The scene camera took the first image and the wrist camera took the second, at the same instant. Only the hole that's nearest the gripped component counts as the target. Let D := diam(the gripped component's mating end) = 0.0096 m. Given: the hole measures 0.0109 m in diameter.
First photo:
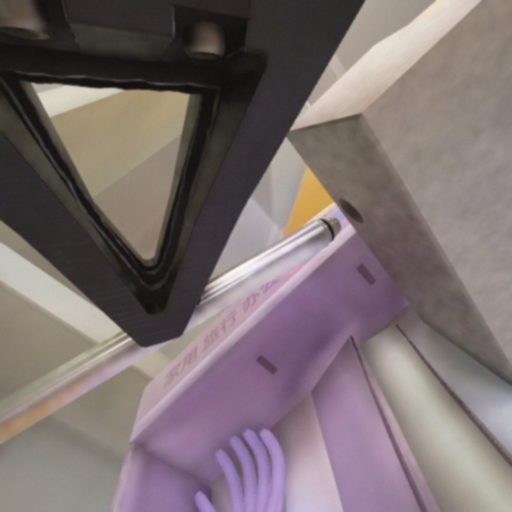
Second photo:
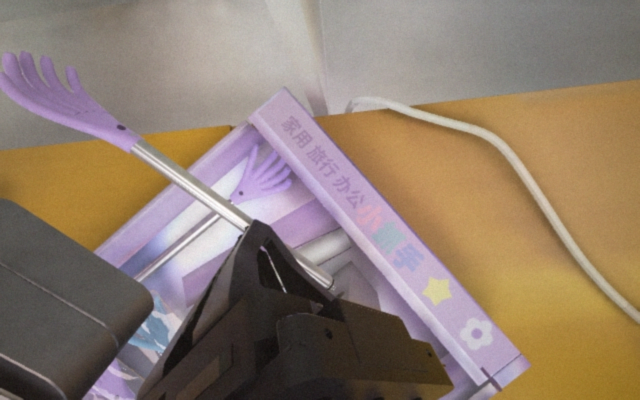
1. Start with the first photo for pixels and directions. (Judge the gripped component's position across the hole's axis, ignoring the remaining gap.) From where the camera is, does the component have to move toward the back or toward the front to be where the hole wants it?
front

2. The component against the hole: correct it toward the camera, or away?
toward the camera

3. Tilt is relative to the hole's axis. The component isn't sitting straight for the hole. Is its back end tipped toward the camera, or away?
Toward

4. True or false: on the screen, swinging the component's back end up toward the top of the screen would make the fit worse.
True
